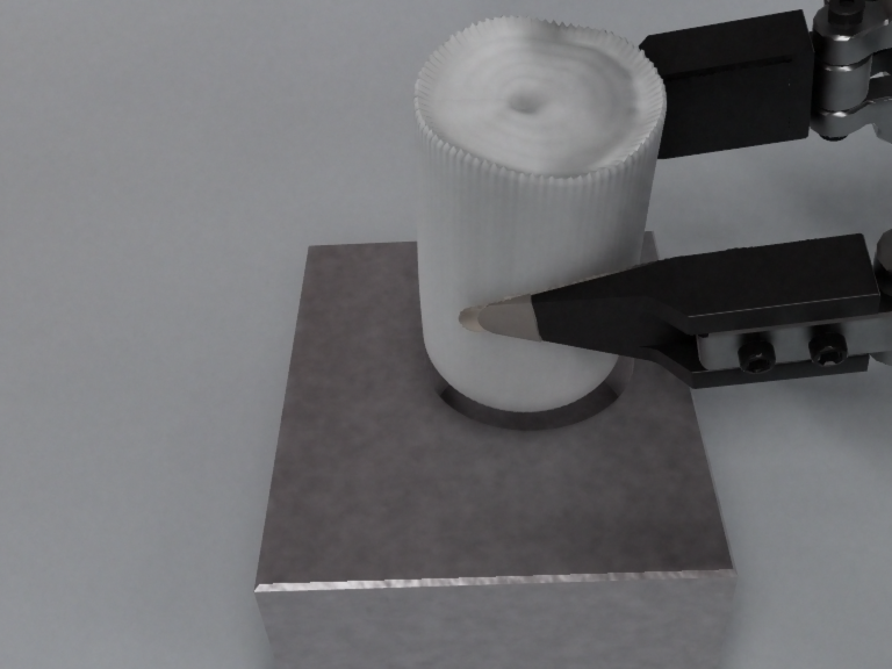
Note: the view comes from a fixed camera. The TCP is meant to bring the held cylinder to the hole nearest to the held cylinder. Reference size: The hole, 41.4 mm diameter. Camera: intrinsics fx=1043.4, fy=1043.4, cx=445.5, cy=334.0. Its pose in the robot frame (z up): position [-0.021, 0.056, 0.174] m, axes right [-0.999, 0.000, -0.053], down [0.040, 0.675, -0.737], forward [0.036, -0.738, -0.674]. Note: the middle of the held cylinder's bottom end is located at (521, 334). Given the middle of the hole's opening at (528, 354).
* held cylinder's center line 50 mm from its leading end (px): (535, 152)
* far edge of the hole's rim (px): (528, 287)
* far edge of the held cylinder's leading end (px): (522, 259)
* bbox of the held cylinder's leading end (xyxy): [425, 260, 618, 416]
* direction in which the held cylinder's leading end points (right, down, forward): [0.02, 0.57, 0.82]
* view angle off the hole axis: 46°
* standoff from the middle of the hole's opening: 0.5 cm
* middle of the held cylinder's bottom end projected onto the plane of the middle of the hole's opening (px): (522, 353)
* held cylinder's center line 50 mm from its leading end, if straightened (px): (520, 109)
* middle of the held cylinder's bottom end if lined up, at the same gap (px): (528, 336)
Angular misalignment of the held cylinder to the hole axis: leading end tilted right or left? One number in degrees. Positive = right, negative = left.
-3
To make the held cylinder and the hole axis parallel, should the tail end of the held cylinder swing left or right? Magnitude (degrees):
left, 3°
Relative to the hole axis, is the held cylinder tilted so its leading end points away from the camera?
yes
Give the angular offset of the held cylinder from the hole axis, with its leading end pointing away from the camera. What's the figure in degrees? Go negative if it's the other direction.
13
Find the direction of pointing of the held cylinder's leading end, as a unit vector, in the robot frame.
[0.03, -0.22, -0.97]
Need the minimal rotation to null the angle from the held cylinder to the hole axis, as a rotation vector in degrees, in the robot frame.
[13, 2, 0]
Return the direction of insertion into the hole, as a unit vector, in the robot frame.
[0.00, 0.00, -1.00]
